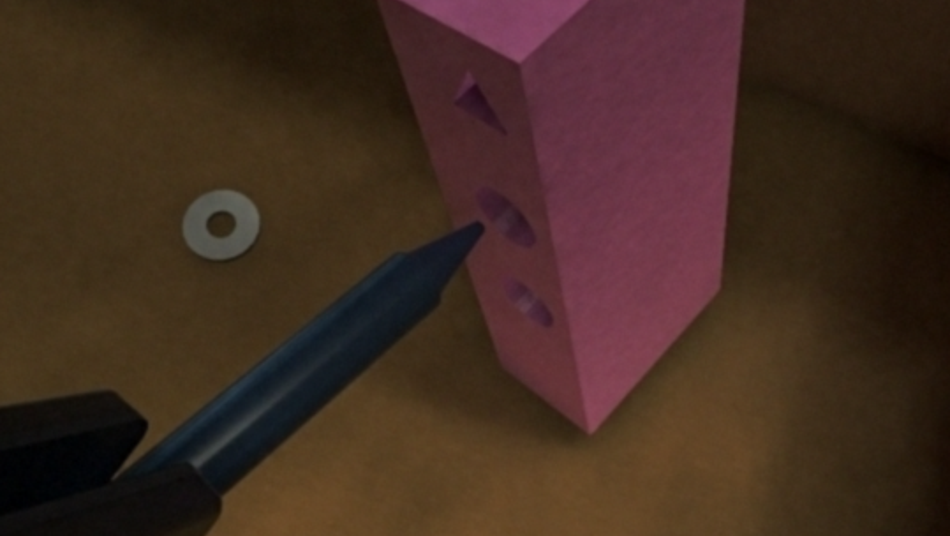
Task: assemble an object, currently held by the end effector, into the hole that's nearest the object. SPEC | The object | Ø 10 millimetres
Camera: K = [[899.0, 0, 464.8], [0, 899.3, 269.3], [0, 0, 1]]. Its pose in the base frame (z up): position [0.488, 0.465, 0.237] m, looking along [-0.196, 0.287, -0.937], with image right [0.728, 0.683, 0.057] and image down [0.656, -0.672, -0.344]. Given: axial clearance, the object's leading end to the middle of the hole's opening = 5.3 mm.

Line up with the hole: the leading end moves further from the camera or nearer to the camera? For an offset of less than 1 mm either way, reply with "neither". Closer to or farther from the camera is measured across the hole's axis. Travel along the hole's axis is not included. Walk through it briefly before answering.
Leading end at x=481, y=225, hole at x=505, y=217
Gap along the axis ≈ 5.3 mm
Pushed straight in, it lands at x=504, y=202
Its miss has a component of 9.7 px nearer to the camera
Scale that way ≈ 2.35 px/mm
Offset = 9.7 / 2.35 = 4.1 mm
=> Further
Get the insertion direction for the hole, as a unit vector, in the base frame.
[0.00, 1.00, 0.00]
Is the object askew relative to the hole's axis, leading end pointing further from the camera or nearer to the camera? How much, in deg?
13 degrees further
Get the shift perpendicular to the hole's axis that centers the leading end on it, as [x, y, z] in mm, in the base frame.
[0.8, 0.0, -4.4]
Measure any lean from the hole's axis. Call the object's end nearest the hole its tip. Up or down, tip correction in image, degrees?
Up 3°
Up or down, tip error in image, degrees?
Down 3°
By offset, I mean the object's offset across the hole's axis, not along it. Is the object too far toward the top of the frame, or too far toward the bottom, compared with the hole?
Too far toward the top
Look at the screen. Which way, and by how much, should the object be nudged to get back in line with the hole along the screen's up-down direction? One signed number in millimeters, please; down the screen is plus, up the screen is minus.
+1.8 mm
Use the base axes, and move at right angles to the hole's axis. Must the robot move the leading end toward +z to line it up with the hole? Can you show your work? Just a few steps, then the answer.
Move toward the bottom of the picture ≈ 1.8 mm, along [0.98, 0.00, -0.22]
Move further from the camera ≈ 4.1 mm, along [-0.22, 0.00, -0.98]
z: 1.8 × -0.22 + 4.1 × -0.98 = -4.4 mm
=> No
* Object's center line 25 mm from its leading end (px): x=362, y=325
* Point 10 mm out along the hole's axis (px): x=461, y=260
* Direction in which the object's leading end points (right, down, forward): [0.66, -0.57, 0.49]
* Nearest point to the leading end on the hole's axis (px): x=482, y=240
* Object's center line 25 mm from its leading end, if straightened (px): x=361, y=341
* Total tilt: 13 degrees
